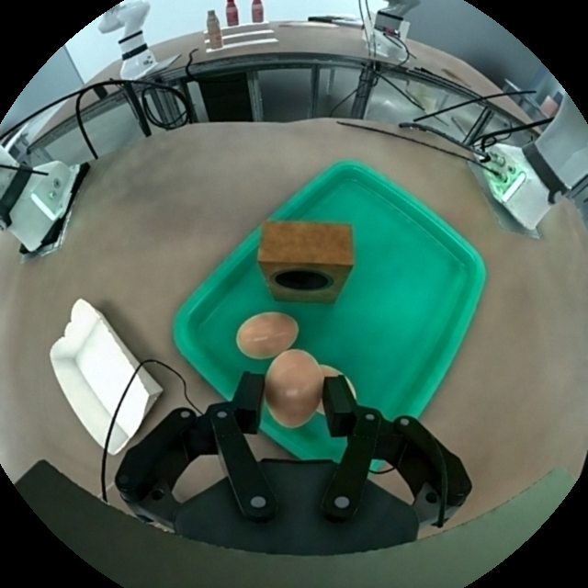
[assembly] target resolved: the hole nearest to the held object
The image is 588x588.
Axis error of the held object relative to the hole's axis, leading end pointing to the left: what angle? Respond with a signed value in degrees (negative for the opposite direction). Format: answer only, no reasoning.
-1
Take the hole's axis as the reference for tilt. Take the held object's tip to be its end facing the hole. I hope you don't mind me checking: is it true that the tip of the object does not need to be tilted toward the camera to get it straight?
Yes
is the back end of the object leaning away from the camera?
yes
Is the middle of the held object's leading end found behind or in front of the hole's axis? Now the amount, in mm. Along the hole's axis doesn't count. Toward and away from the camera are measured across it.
Unclear from this view: somewhere between 8.0 mm in front and 2.0 mm behind. I'd look again from closer, or from another side.
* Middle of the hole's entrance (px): (301, 281)
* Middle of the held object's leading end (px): (296, 349)
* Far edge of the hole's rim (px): (301, 289)
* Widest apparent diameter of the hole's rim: 53 px
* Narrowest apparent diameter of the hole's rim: 19 px
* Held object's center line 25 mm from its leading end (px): (294, 382)
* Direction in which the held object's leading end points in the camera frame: [0.08, -0.98, 0.18]
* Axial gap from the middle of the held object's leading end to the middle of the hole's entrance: 53.4 mm
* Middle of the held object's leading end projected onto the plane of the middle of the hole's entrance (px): (300, 280)
